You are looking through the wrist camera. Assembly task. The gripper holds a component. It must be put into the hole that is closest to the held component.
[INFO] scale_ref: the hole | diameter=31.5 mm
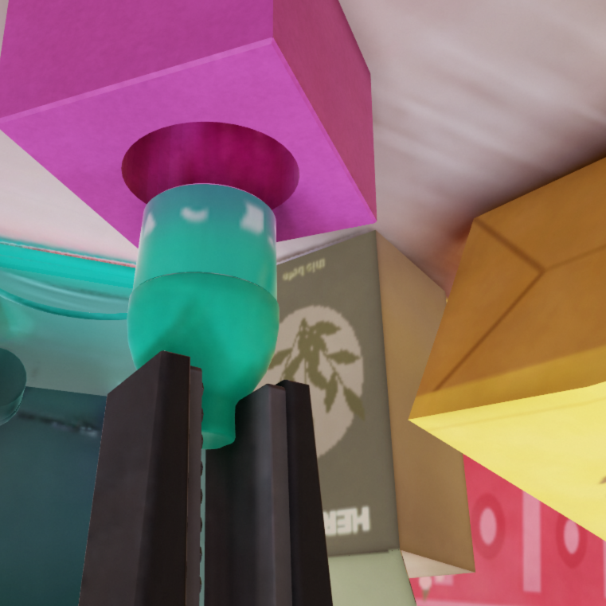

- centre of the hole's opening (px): (210, 176)
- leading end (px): (210, 217)
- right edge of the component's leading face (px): (276, 221)
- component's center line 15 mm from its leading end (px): (205, 293)
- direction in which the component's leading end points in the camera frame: [0.04, -0.94, 0.35]
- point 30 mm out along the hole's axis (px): (204, 332)
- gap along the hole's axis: 6.6 mm
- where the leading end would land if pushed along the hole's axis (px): (211, 185)
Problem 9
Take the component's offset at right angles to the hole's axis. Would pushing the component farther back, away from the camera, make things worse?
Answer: Yes
